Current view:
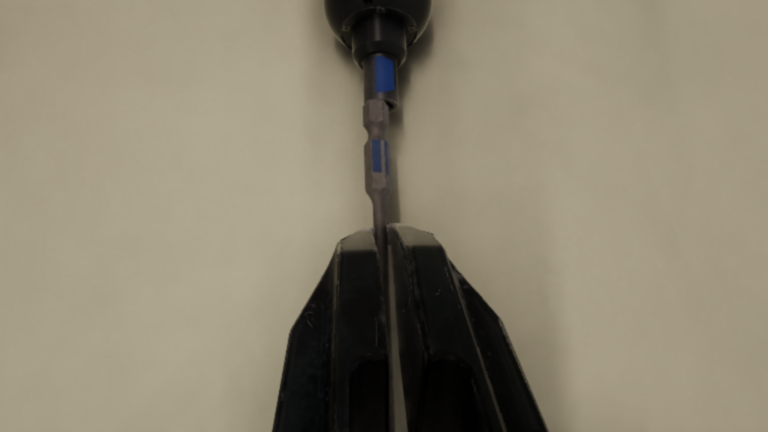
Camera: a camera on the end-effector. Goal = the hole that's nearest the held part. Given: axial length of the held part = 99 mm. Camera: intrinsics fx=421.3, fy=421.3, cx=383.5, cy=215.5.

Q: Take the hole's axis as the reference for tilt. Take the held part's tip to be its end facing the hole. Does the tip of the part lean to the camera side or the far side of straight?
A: It leans to the far side, by 2.4°.

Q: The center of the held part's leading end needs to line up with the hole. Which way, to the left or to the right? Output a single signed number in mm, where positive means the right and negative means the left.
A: 1.8

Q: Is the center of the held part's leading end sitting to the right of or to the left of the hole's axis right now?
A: left

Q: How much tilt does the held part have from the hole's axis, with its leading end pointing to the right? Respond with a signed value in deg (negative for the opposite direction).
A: -0.3

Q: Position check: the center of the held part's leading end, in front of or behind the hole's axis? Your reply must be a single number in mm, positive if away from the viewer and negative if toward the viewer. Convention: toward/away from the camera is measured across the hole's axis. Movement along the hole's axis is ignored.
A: -8.5

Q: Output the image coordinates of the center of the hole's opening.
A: [381, 107]

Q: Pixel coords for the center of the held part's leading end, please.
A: [375, 103]

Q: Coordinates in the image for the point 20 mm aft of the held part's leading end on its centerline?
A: [378, 171]

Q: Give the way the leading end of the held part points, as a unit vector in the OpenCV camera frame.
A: [-0.04, -0.97, 0.25]

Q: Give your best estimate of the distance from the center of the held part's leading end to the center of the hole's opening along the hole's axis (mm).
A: 3.0 mm

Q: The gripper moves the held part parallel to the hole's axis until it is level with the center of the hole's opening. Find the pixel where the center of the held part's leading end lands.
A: [375, 93]
